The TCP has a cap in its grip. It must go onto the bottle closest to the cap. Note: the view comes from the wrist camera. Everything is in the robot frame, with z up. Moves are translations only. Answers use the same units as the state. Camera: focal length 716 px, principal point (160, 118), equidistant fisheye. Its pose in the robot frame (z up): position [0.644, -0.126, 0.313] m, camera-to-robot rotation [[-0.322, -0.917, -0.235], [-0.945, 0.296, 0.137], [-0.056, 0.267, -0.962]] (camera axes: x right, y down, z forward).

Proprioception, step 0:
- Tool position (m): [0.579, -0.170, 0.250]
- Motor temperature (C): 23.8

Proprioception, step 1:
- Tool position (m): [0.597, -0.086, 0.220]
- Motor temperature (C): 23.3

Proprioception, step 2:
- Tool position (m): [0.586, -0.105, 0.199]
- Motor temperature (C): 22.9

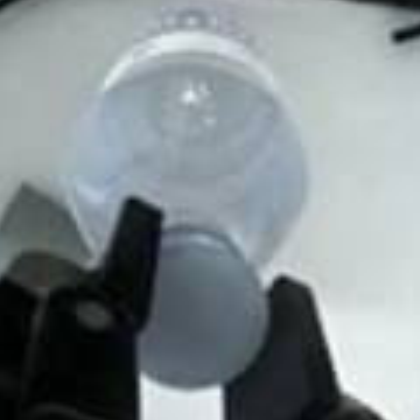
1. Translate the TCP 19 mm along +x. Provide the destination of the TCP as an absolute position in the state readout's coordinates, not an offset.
[0.605, -0.105, 0.199]
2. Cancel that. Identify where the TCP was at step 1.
[0.597, -0.086, 0.220]
